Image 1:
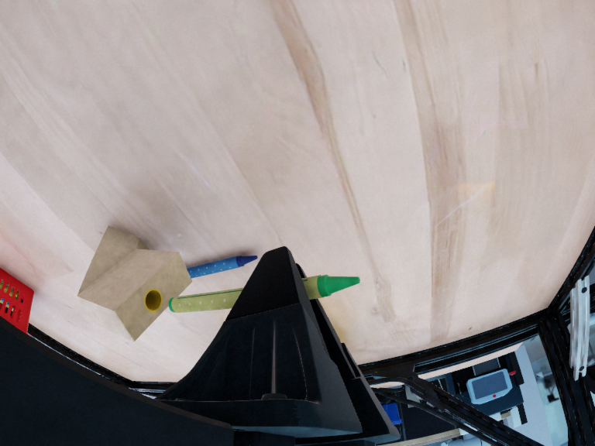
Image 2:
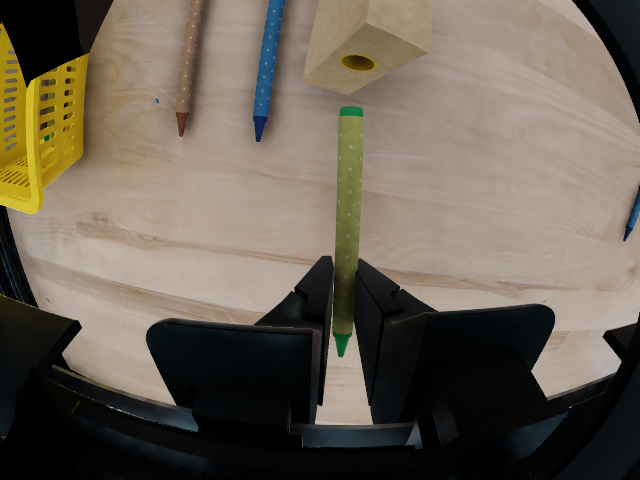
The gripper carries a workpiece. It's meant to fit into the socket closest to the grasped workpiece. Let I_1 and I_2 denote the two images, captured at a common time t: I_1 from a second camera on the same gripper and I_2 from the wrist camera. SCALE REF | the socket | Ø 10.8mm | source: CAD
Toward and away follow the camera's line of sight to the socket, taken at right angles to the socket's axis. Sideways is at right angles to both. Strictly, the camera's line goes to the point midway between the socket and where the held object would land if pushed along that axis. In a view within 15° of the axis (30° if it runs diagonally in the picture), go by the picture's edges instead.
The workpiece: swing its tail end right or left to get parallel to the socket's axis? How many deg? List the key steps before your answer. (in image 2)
Leading end at [351, 108]
50 mm back along its center line: [346, 259]
If it were straight, that would be at [326, 264]
The difference has a component of 19.8 px right
At about 3.06 px/mm, that's 19.8 / 3.06 = 6.5 mm
Its tail end leans asin(6.5 / 50) = 7° that way, so its leading end points left
=> Left, 7°
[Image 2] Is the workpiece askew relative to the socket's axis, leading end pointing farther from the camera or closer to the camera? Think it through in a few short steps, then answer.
If it were straight, the workpiece would be seen about 71° from end-on
It's seen about 81° from end-on
Its tail end leans 81 - 71 = 10° farther from the camera, so its leading end points closer to the camera
=> Closer
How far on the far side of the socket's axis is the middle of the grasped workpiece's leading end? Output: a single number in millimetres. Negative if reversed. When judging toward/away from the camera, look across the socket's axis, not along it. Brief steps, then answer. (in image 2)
Image 2: leading end at [351, 108], socket at [357, 63]
Image 1: leading end at [173, 304], socket at [153, 300]
Let g be the gap along the axis, d the offset away from image 2's camera, and s the offset to the right in image 2
s ≈ 0.1 mm
In image 2 it looks 14.7 mm out along the axis: 0.88 g + 0.47 d = 14.7
In image 1 it looks -0.1 mm across the axis (down is positive): -0.96 d - 0.28 s = -0.1
Solving: g = 16.7 mm, d = 0.1 mm
=> 0.1
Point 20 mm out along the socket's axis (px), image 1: [178, 306]
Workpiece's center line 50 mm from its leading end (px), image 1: [256, 295]
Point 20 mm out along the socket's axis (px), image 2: [349, 118]
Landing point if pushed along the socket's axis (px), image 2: [358, 63]
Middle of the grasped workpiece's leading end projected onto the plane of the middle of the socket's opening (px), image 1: [153, 300]
